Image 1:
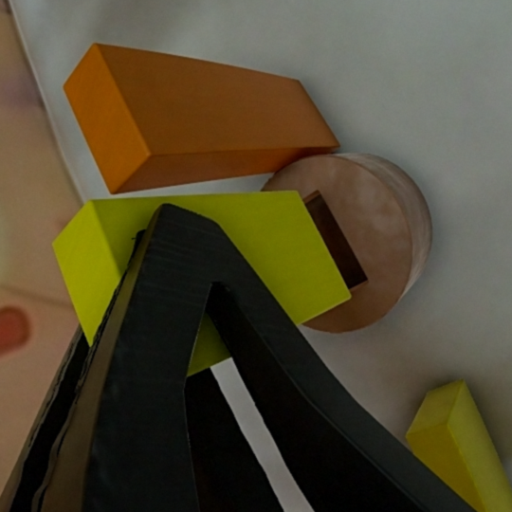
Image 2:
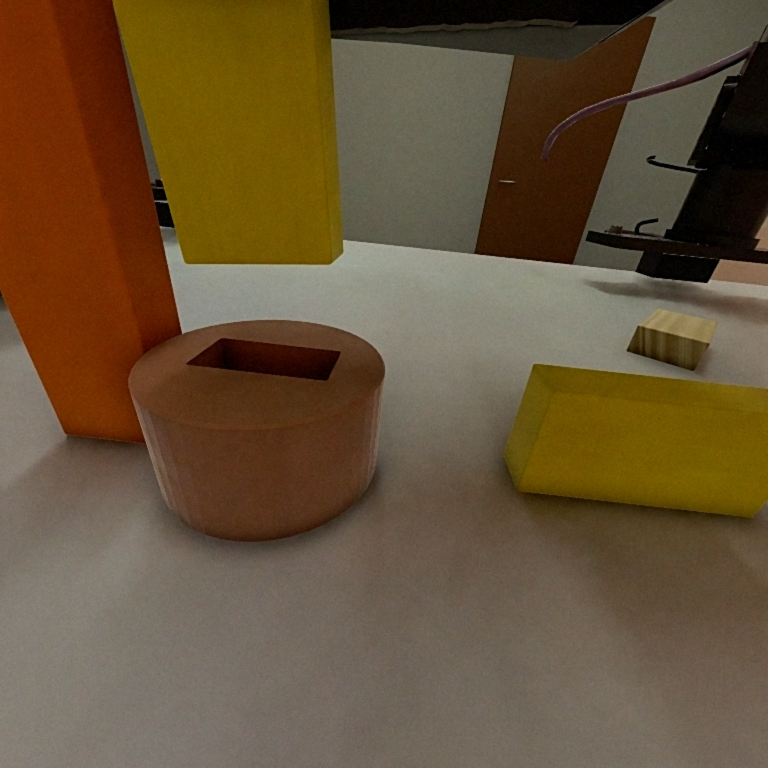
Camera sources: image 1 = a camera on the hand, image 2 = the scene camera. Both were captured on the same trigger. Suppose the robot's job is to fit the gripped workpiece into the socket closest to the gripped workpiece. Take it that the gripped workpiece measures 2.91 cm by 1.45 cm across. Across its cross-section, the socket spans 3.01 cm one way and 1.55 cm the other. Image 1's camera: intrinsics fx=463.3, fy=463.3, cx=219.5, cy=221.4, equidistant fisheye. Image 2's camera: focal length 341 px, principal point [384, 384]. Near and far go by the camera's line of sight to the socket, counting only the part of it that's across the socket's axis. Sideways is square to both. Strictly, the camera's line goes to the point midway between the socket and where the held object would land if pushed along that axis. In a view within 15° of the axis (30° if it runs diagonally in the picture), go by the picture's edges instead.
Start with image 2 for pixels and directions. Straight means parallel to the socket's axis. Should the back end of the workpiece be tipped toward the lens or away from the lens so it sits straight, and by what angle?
Toward the lens, 2°
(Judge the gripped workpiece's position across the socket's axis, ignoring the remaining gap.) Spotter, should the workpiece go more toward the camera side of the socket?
Yes
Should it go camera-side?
Yes.
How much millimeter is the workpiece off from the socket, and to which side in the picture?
2 mm to the right
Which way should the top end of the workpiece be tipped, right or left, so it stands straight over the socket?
It should be tipped right.
